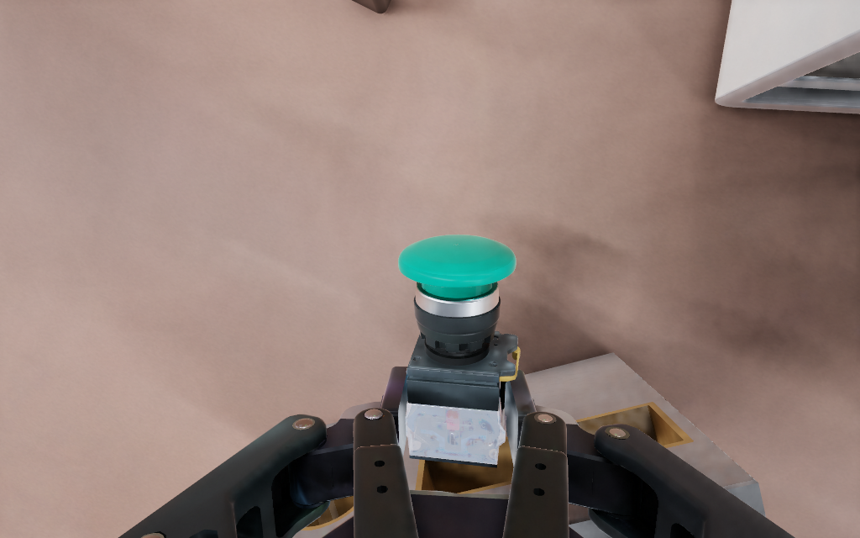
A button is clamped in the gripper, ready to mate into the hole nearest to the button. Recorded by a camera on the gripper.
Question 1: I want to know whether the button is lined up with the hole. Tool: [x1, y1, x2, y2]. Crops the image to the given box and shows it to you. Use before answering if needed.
[260, 88, 710, 538]
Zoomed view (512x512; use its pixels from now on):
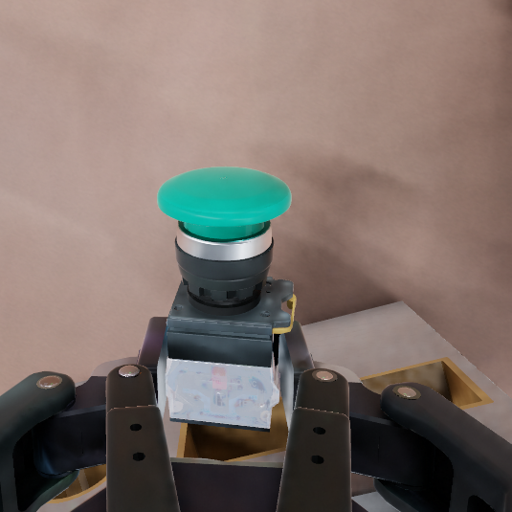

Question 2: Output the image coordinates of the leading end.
(224, 398)

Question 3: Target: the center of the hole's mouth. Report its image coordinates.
(236, 432)

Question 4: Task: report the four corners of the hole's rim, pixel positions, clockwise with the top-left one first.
(187, 421), (284, 398), (295, 444), (181, 470)

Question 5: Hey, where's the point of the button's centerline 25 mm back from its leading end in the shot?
(224, 337)

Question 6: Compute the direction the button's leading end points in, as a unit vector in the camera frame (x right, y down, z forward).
[0.02, 0.93, 0.38]

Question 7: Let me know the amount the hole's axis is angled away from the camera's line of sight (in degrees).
60

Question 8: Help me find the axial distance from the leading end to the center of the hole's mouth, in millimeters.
14.8

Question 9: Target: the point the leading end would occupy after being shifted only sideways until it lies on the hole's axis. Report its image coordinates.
(225, 393)

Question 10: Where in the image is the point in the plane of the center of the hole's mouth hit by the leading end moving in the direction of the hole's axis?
(235, 437)

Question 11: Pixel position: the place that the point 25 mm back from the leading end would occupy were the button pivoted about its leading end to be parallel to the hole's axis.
(204, 330)

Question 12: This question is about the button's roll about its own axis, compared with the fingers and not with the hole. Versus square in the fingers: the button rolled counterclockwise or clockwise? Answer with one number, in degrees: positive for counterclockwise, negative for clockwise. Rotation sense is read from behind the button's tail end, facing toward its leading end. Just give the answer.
-7

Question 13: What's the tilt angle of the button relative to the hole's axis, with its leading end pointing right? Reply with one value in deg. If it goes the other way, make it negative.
-13

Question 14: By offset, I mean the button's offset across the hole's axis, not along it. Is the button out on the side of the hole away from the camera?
No

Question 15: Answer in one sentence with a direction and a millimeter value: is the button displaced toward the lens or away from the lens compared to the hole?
It is displaced 2.8 mm toward the lens.

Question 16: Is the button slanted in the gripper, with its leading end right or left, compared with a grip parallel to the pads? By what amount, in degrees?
1° right

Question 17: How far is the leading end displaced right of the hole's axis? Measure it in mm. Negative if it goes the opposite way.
-1.0

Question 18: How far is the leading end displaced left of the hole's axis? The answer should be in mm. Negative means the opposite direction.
+1.0

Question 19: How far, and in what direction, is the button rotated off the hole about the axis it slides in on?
9 degrees clockwise

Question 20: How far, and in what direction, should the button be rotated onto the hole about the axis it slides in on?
9 degrees counterclockwise

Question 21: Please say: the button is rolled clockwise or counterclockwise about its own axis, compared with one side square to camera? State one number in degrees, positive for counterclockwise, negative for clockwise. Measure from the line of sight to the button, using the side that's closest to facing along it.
-6

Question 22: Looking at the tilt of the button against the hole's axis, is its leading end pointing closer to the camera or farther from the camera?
Farther

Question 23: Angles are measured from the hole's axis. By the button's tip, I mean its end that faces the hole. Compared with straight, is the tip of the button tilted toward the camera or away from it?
The tip is tilted 17° away from the camera.
